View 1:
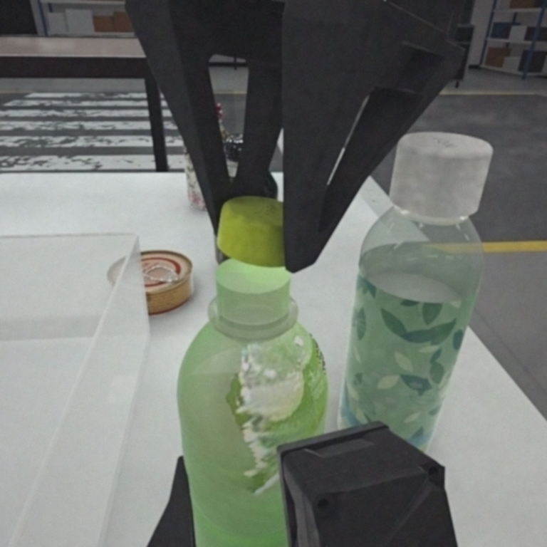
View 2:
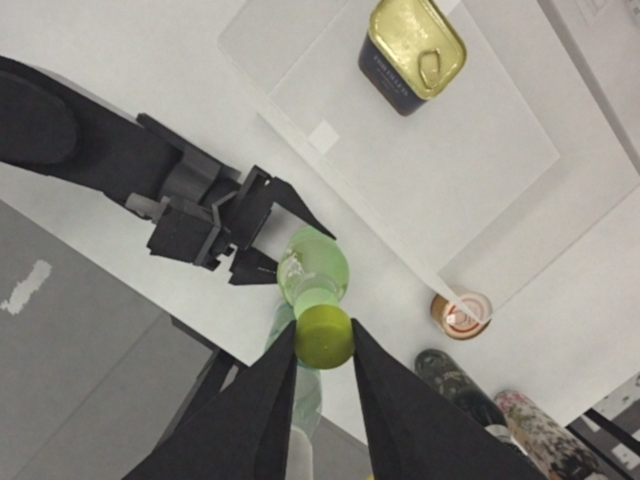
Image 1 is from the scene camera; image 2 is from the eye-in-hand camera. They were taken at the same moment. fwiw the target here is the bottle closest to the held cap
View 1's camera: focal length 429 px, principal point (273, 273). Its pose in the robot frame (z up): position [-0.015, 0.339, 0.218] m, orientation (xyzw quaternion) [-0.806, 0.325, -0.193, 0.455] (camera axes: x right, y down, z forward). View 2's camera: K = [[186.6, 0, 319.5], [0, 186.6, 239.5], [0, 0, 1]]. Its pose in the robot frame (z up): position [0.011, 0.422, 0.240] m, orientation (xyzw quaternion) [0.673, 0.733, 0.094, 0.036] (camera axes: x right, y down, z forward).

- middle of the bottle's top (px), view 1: (253, 272)
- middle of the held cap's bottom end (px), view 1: (260, 247)
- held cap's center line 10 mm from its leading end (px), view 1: (264, 220)
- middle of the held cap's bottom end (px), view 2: (323, 327)
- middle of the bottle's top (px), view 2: (316, 309)
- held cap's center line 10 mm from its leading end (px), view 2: (324, 342)
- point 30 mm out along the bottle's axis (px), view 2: (321, 349)
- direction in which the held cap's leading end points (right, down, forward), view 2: [0.01, -0.33, 0.95]
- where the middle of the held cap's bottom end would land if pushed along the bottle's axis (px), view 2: (323, 320)
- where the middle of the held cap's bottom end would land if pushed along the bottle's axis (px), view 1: (260, 261)
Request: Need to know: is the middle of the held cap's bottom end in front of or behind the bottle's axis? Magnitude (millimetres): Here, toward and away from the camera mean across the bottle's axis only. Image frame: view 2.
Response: behind, 7.9 mm
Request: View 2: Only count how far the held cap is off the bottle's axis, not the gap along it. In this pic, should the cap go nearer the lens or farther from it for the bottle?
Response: Nearer
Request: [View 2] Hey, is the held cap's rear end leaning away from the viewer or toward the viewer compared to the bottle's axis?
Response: away
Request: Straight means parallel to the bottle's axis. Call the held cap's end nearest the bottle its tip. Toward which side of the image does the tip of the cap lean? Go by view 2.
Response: Right
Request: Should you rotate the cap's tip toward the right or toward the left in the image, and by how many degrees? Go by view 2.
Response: Toward the left, 6°
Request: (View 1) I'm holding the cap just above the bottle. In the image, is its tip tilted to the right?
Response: No
